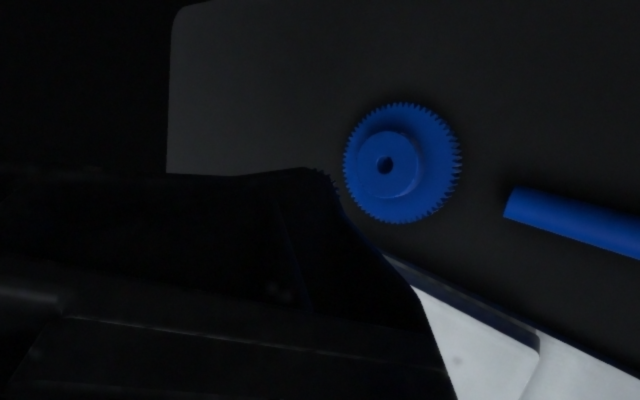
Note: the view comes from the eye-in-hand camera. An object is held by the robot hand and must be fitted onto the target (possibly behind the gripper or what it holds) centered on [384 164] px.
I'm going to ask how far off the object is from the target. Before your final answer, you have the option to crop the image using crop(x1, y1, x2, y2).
crop(240, 80, 440, 280)
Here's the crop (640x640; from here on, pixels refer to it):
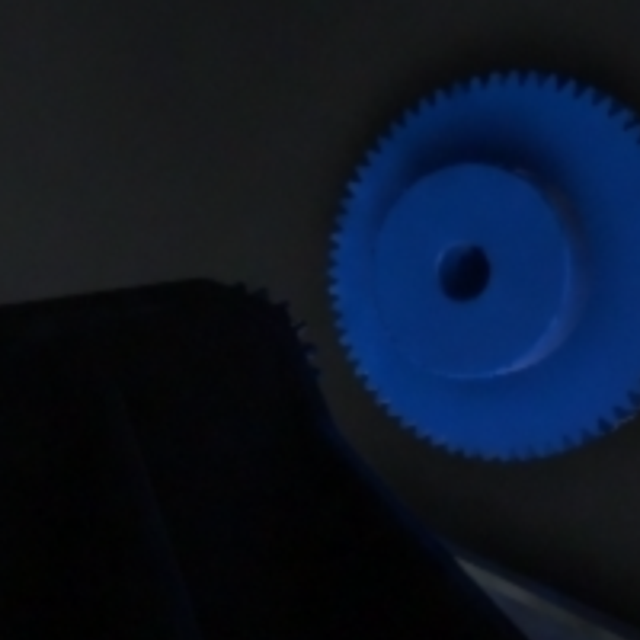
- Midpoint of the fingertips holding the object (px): x=194, y=371
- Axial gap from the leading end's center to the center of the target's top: 38 mm
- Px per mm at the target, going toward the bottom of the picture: 6.5
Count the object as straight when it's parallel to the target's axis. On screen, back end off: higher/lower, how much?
Lower, 13°
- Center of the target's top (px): x=462, y=271
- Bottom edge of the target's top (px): x=468, y=379
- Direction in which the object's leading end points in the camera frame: [0.47, -0.32, 0.82]
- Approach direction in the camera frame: [0.61, -0.09, 0.79]
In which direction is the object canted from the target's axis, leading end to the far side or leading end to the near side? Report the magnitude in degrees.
Far side, 7°
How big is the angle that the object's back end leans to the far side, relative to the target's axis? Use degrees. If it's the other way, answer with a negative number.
-7
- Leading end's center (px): x=246, y=364
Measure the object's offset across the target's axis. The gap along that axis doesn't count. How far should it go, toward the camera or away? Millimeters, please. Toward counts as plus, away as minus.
+14 mm
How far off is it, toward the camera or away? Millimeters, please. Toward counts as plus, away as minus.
-14 mm
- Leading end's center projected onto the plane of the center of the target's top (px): x=388, y=346
